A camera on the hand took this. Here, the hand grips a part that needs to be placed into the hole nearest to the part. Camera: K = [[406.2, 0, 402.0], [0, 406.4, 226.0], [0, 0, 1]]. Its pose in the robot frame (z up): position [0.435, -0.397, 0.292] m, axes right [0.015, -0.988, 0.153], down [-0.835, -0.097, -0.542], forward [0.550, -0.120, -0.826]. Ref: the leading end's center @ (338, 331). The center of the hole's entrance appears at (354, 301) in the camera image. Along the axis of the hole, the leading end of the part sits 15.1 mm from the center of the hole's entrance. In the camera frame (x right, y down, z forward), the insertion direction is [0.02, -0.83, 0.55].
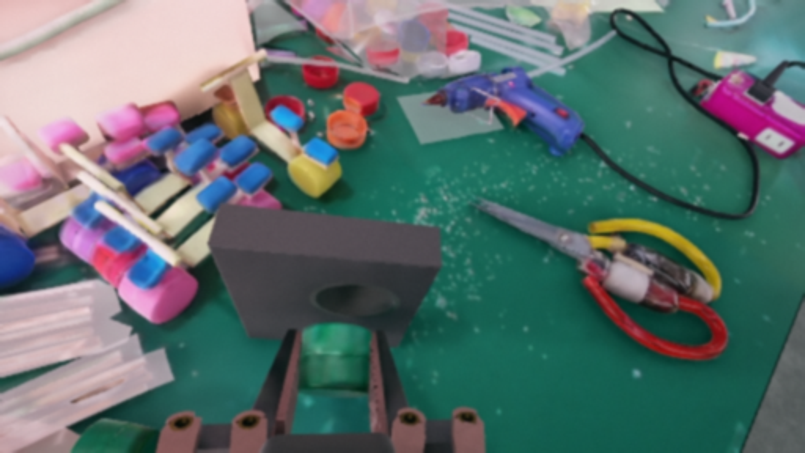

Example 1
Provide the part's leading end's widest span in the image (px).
70 px

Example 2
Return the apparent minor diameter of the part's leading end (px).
17 px

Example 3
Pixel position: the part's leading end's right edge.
(372, 333)

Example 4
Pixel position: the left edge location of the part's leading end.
(303, 329)

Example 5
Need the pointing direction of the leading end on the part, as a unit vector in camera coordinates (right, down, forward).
[0.02, -0.87, 0.49]

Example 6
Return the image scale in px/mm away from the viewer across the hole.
0.8

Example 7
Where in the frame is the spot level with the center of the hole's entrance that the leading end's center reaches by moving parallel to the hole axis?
(341, 300)

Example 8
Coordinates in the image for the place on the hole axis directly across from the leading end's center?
(352, 332)

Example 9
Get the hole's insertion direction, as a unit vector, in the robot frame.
[1.00, 0.00, 0.00]

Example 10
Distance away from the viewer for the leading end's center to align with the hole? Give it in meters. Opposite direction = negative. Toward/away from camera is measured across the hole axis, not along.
0.0005

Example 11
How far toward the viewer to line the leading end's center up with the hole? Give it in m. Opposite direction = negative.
-0.0005

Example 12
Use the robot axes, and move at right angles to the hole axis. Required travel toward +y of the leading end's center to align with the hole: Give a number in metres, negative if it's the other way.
-0.0065

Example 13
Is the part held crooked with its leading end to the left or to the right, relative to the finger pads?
Right
